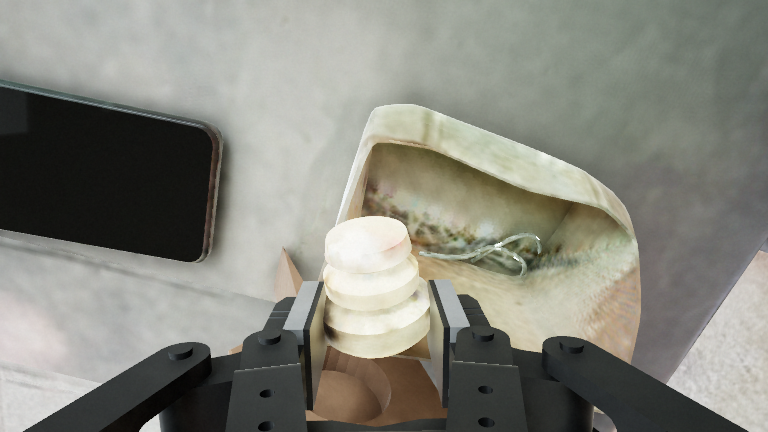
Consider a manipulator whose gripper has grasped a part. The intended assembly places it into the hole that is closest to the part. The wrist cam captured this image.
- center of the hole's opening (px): (341, 382)
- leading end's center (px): (378, 329)
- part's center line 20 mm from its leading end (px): (371, 276)
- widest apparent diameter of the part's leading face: 96 px
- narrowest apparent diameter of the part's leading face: 60 px
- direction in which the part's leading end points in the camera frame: [0.10, 0.90, 0.42]
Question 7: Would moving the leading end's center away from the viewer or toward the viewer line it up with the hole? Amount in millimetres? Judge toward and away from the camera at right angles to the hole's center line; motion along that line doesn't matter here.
20.7 mm away
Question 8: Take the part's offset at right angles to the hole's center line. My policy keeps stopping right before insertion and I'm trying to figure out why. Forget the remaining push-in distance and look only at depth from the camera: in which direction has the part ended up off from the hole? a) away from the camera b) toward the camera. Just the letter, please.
b
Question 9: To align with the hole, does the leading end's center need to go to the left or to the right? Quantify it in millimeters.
6.6 mm left
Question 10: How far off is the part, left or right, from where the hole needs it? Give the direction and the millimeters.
6.6 mm right
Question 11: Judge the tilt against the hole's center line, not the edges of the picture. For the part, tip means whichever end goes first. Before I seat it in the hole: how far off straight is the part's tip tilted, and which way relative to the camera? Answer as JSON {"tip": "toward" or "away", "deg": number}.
{"tip": "away", "deg": 3.8}
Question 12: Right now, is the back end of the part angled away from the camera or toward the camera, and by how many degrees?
Toward the camera, 3.8 degrees
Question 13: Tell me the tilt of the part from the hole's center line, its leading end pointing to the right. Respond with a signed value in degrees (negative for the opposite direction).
20.5
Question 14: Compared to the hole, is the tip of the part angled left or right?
Right.
